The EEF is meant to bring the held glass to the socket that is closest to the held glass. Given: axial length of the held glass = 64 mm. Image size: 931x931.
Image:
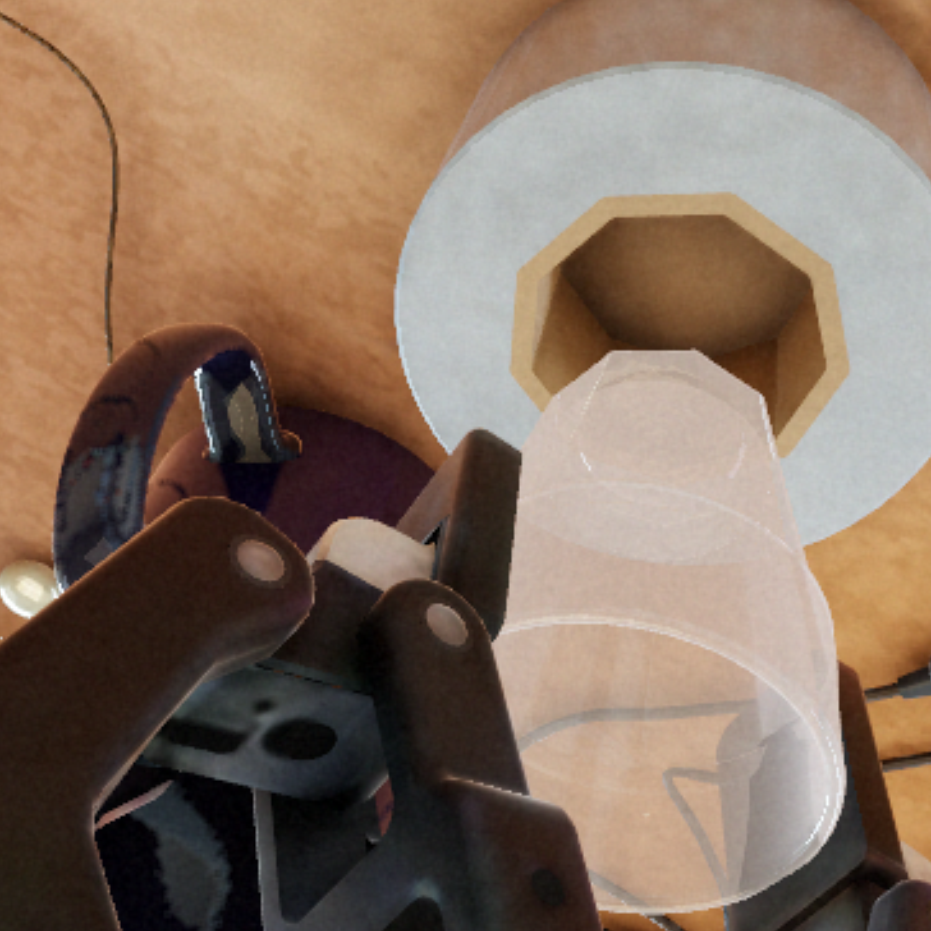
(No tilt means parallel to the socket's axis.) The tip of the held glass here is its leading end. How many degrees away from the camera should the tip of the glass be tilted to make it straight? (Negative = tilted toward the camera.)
2°

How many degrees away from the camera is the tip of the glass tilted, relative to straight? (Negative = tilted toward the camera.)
-2°

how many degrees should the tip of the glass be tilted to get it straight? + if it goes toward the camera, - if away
-2°

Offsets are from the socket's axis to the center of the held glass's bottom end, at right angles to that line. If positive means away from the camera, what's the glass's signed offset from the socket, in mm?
+1.9 mm
